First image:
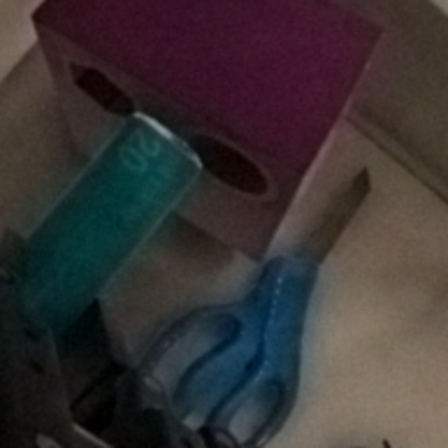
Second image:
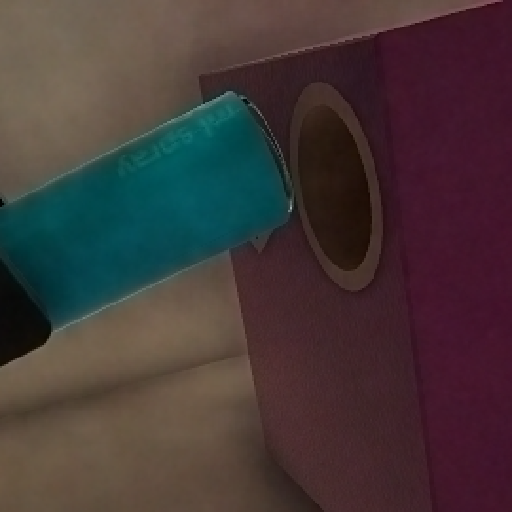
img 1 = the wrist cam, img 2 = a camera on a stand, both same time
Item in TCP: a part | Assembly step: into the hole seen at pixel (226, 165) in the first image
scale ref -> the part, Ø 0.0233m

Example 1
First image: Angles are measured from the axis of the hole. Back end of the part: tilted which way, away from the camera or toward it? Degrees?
Away from the camera, 13°

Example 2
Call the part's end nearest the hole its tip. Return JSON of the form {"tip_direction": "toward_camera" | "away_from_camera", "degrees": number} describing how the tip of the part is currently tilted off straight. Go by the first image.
{"tip_direction": "toward_camera", "degrees": 13}

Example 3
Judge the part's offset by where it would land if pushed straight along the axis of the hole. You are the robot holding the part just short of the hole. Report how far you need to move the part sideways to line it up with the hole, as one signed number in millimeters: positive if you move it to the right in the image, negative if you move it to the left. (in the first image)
+16.1 mm

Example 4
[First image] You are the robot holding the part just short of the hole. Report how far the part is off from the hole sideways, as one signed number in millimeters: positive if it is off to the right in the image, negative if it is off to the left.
-16.1 mm

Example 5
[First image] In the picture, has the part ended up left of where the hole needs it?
Yes

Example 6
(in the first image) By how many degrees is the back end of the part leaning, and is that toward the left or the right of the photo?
3°, toward the left.

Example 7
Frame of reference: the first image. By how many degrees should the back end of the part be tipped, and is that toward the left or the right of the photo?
3°, toward the right.

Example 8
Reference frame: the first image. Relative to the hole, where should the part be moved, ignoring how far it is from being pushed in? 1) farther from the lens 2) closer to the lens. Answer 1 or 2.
1

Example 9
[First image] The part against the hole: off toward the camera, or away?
toward the camera

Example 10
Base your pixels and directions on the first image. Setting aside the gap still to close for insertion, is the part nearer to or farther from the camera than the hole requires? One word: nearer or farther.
nearer
